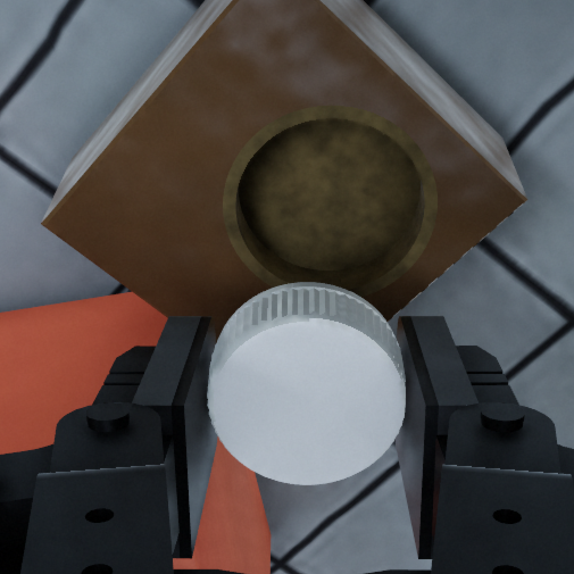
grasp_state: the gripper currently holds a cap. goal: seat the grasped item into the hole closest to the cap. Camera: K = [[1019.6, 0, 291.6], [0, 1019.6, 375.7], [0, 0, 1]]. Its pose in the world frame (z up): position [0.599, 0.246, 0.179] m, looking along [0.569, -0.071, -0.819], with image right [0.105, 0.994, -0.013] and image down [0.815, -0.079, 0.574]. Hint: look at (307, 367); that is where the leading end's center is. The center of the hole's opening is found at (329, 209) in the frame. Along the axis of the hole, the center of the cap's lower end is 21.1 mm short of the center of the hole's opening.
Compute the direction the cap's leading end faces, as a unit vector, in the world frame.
[0.11, -0.01, -0.99]

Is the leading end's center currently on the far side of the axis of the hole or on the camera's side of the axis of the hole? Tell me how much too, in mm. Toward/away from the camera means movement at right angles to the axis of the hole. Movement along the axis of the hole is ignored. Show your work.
Leading end at (307, 367), hole at (329, 209)
Gap along the axis ≈ 21.1 mm
Pushed straight in, it lands at (307, 297)
Its miss has a component of 87.7 px away from the camera
Scale that way ≈ 5.28 px/mm
Offset = 87.7 / 5.28 = 16.6 mm
Answer: Far side, 16.6 mm

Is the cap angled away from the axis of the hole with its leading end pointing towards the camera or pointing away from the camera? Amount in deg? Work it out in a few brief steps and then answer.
If it were straight, the cap would be seen about 34° from end-on
It's seen about 28° from end-on
Its tail end leans 34 - 28 = 6° towards the camera, so its leading end points away from the camera
Answer: Away, 6°

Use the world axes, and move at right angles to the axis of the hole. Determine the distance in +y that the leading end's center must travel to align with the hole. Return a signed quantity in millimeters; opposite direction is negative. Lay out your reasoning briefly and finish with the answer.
Move right ≈ 4.1 mm, along [0.08, 1.00, 0.00]
Move away from the camera ≈ -16.6 mm, along [1.00, -0.08, 0.00]
y: 4.1 × 1.0 + -16.6 × -0.08 = 5.4 mm
Answer: +5.4

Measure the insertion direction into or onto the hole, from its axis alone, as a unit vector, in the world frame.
[0.00, 0.00, -1.00]

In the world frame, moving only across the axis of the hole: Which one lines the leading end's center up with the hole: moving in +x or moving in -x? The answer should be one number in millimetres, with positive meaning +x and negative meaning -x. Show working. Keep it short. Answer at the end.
Move right ≈ 4.1 mm, along [0.08, 1.00, 0.00]
Move away from the camera ≈ -16.6 mm, along [1.00, -0.08, 0.00]
x: 4.1 × 0.08 + -16.6 × 1.0 = -16.3 mm
Answer: -16.3

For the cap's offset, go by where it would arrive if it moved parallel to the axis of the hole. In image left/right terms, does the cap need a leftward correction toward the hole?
No

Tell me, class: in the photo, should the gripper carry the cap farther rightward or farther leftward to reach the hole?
It should carry it farther rightward.

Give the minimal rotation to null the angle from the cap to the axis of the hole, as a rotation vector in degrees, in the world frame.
[1, 6, 0]
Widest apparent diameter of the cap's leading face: 188 px
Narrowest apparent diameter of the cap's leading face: 165 px
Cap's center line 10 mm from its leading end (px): (307, 399)
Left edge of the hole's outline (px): (235, 211)
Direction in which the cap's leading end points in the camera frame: [0.01, -0.48, 0.88]
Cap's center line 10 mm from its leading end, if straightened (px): (306, 405)
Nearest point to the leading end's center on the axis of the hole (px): (332, 273)
